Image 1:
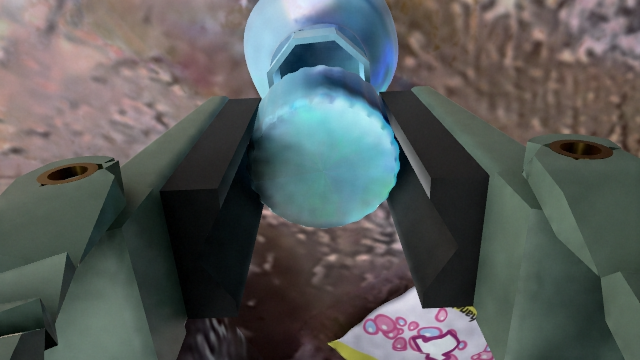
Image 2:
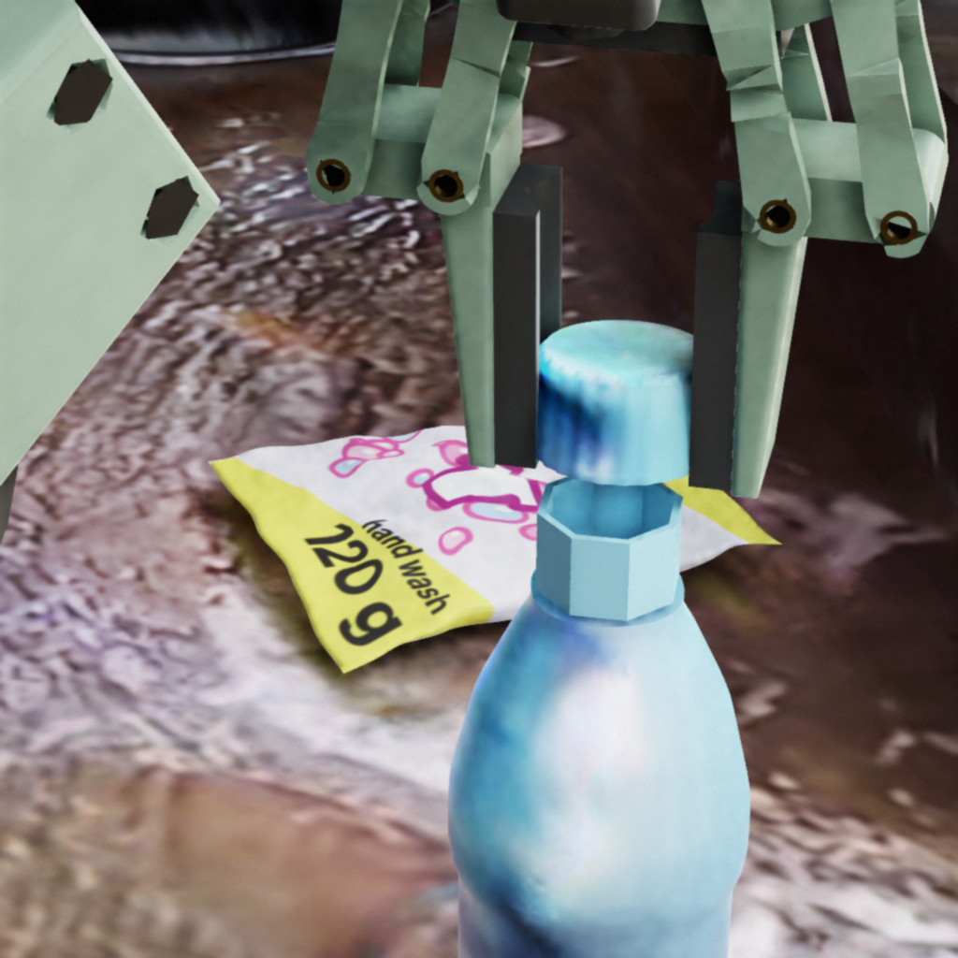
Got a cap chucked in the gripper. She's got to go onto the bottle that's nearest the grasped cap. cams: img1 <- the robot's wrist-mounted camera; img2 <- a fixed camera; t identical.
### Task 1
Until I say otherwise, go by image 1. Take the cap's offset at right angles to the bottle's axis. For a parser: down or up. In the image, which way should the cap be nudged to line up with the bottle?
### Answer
up
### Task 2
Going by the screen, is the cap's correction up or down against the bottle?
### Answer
The correction is up on the screen.
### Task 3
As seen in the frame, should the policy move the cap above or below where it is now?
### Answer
Above
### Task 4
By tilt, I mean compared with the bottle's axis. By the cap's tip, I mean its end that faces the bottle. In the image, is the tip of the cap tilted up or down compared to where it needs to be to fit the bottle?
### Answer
up
